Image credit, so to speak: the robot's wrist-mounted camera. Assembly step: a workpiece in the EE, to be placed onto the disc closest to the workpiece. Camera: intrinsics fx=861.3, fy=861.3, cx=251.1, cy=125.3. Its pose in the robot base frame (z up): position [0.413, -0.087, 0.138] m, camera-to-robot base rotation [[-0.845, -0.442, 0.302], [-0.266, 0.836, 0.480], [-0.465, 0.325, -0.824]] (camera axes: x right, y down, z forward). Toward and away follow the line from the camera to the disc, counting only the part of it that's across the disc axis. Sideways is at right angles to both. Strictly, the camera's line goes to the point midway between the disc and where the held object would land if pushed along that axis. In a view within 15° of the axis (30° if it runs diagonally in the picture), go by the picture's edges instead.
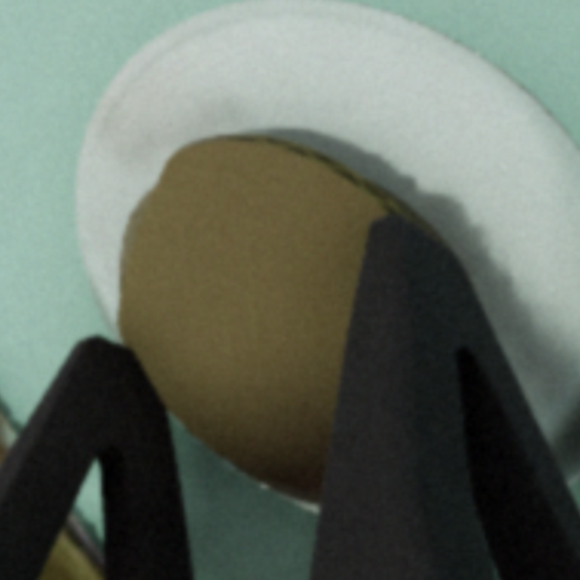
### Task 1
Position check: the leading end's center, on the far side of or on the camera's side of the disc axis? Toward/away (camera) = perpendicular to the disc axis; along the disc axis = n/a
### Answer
Camera's side
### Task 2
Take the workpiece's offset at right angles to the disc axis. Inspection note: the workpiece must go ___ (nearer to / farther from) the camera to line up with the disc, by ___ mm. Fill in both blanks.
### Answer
Farther from, 3.4 mm
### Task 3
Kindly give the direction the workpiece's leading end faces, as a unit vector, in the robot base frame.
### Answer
[-0.01, -0.02, -1.00]
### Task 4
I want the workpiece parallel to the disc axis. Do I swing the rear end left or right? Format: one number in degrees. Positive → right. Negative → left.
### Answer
0
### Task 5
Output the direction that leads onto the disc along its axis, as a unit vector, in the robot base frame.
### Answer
[0.00, 0.00, -1.00]
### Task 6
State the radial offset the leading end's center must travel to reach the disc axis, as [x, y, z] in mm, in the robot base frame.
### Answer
[-2.1, 4.1, 0.0]
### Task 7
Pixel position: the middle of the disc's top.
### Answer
(283, 339)
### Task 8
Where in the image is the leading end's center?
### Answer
(274, 315)
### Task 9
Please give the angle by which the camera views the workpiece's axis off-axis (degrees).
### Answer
43°
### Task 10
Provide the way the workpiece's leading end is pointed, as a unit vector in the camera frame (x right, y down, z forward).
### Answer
[0.47, -0.34, 0.81]
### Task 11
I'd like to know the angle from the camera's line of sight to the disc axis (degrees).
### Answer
42°
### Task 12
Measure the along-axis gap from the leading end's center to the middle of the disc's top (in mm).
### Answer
1.5 mm
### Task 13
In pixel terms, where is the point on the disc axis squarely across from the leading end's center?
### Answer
(278, 344)
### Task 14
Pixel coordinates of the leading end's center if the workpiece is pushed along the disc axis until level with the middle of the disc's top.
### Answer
(278, 310)
